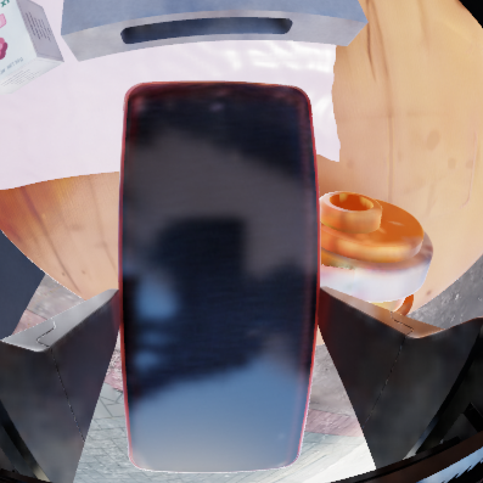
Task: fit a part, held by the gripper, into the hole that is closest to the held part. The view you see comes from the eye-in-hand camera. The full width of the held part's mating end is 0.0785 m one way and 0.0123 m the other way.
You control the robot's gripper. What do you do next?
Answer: Swing the part's back end 7 degrees to the right and 4 degrees further from the camera, pivoting on its leading end. Shift the part 0.7 mm to the right and 1.7 mm nearer to the camera. Then push it straight in.
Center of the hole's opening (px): (208, 26)
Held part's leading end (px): (218, 84)
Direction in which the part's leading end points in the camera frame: [0.00, -1.00, 0.00]
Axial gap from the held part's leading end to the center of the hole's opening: 31.3 mm
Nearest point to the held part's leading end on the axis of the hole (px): (219, 82)
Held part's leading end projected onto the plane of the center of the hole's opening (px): (207, 28)
